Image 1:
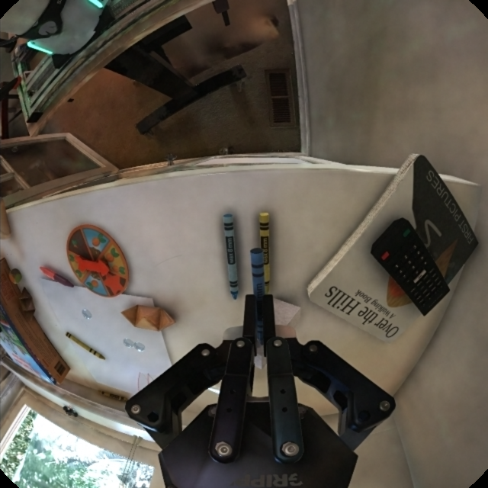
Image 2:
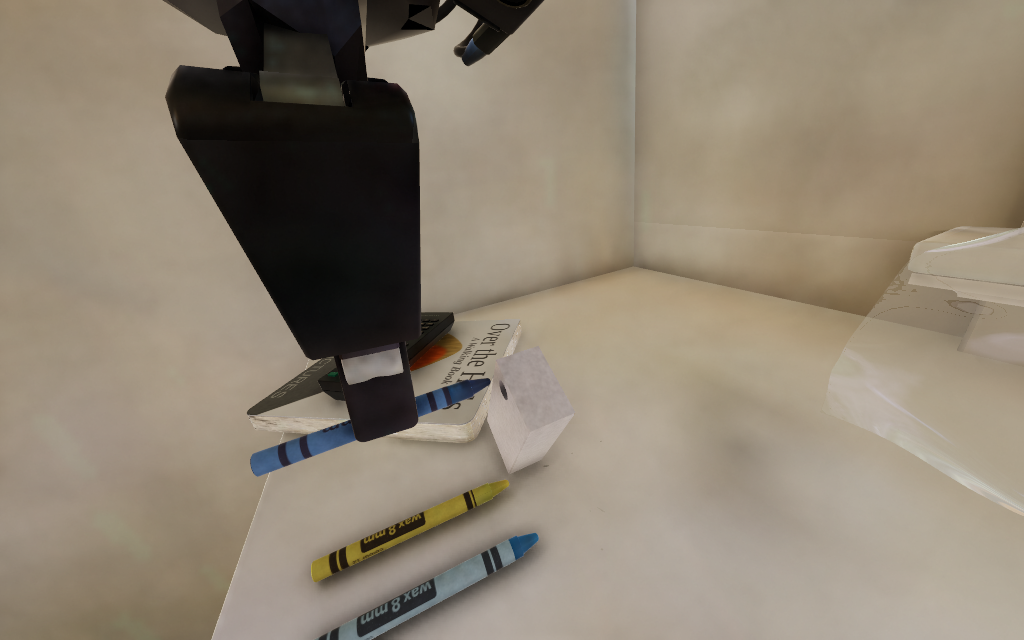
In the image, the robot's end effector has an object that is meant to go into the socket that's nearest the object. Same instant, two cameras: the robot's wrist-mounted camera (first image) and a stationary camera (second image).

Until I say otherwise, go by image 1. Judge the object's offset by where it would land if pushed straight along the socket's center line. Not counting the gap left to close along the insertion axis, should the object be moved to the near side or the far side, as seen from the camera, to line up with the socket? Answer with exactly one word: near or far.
far

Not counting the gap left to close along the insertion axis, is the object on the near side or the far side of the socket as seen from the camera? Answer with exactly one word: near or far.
near

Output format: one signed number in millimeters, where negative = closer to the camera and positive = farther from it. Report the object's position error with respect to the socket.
-4

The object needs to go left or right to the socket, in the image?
Left

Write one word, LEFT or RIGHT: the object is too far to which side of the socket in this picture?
RIGHT

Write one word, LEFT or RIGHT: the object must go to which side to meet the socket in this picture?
LEFT
